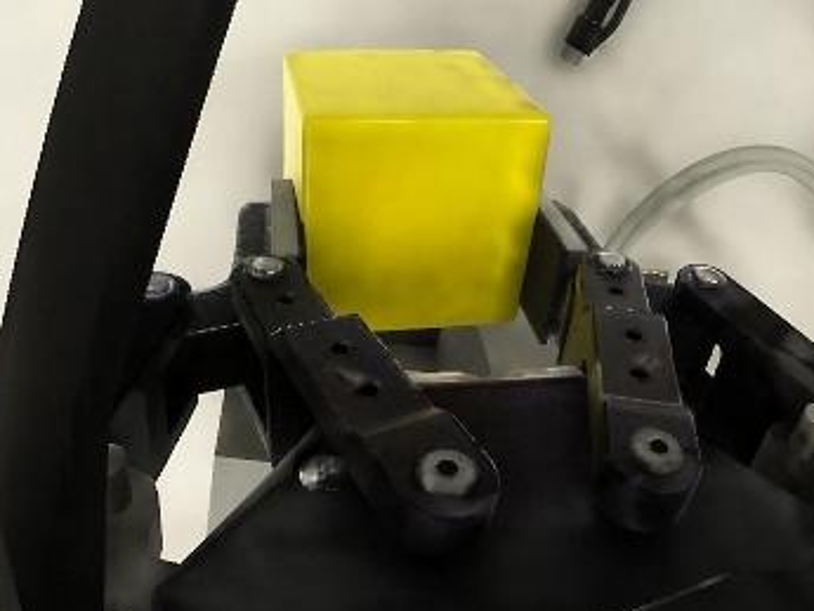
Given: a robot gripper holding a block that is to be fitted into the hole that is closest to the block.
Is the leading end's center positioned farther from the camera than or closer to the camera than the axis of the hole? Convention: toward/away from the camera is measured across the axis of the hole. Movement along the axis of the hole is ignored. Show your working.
Leading end at x=391, y=272, hole at x=380, y=307
Gap along the axis ≈ 12.9 mm
Pushed straight in, it lands at x=381, y=315
Its miss has a component of 7.4 px closer to the camera
Scale that way ≈ 2.13 px/mm
Offset = 7.4 / 2.13 = 3.5 mm
Final answer: Closer

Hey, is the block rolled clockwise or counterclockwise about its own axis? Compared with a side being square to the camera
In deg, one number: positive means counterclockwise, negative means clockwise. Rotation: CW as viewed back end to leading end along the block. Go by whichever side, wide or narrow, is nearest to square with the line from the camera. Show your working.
Across its leading end, its midline runs from x=290, y=277 to x=485, y=267
Square to the camera, that would run from x=292, y=263 to x=490, y=281
So it's rolled about 14° counterclockwise
Final answer: +14

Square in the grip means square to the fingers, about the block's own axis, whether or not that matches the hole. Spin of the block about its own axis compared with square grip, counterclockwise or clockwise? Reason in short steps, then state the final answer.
Across its leading end, its midline runs from x=290, y=277 to x=485, y=267
Square in the fingers, that would run from x=290, y=274 to x=487, y=270
So it's rolled about 3° counterclockwise
Final answer: Counterclockwise

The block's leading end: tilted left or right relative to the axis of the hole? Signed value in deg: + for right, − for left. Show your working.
Leading end at x=391, y=272
30 mm back along its center line: x=400, y=161
If it were straight, that would be at x=414, y=161
The difference has a component of 14.0 px left
At about 4.36 px/mm, that's 14.0 / 4.36 = 3.2 mm
Its back end leans asin(3.2 / 30) = 6° that way, so its leading end points right
Final answer: +6

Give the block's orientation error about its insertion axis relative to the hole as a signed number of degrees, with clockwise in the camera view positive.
-6°

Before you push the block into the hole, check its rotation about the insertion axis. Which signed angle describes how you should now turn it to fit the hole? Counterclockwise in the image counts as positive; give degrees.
-6°
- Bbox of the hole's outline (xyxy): [279, 248, 493, 377]
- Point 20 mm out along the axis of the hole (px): x=395, y=241
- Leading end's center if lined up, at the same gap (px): x=390, y=265
